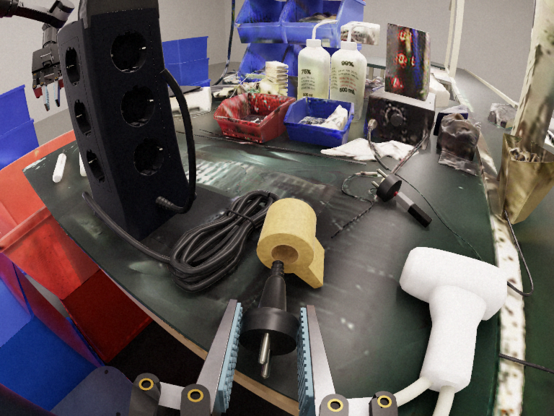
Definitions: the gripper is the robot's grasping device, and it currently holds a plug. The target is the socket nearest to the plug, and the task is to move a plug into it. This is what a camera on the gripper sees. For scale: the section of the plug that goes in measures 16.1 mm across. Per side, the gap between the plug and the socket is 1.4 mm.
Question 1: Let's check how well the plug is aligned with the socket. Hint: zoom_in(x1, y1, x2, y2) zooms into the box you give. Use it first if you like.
zoom_in(220, 230, 330, 340)
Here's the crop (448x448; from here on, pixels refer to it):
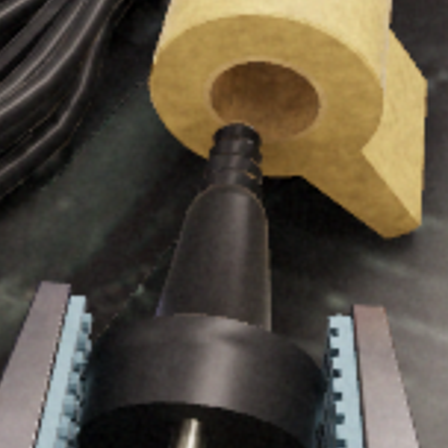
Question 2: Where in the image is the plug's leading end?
(238, 129)
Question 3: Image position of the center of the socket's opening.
(264, 101)
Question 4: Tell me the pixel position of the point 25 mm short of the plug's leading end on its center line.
(224, 239)
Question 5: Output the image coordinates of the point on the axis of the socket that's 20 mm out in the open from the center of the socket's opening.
(248, 190)
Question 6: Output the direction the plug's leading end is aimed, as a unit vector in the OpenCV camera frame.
[0.10, -0.56, 0.83]
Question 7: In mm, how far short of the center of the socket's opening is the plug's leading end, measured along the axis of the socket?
1.9 mm
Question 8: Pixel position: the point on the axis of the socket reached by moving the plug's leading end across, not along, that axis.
(263, 109)
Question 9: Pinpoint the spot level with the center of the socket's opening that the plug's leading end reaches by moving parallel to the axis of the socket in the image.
(240, 120)
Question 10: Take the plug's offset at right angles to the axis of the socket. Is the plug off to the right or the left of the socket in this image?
The left
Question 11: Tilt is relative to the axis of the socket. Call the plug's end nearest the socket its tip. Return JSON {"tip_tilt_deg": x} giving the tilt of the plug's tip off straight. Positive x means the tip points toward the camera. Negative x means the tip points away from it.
{"tip_tilt_deg": -3}
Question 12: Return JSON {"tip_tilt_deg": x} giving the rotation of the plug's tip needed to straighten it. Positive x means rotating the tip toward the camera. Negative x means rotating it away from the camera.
{"tip_tilt_deg": 3}
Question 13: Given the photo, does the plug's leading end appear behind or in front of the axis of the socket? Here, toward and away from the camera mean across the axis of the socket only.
Behind
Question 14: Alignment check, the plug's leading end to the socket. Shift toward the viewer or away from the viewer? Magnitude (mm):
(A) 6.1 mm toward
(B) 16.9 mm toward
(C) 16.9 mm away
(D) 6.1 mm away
A
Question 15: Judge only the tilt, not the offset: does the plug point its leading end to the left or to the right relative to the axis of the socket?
Left
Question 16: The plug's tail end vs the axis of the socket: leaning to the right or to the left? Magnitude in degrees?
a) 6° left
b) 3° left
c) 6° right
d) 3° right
d
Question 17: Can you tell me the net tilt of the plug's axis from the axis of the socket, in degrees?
4
